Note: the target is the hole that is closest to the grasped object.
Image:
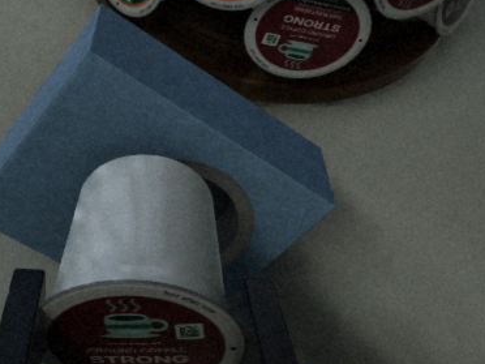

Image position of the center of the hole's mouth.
[174, 223]

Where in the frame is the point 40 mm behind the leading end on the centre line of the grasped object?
[136, 328]

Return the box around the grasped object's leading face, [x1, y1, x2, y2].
[81, 152, 211, 238]

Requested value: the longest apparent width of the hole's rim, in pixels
127 px

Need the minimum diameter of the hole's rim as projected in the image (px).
96 px

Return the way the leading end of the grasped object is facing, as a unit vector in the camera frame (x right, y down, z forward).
[0.06, -0.69, 0.72]

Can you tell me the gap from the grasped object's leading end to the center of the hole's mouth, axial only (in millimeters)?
15.7 mm

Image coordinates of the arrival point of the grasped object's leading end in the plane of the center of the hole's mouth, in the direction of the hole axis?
[149, 163]

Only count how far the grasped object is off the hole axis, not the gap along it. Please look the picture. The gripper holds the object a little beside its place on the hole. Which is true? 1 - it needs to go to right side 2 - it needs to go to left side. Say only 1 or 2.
1

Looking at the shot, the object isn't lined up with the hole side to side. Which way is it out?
Left

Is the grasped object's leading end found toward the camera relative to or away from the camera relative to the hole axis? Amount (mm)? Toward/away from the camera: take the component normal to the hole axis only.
Toward, 22.7 mm

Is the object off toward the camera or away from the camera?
toward the camera

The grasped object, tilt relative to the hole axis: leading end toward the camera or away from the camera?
Toward

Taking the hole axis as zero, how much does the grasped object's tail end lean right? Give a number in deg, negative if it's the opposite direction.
0
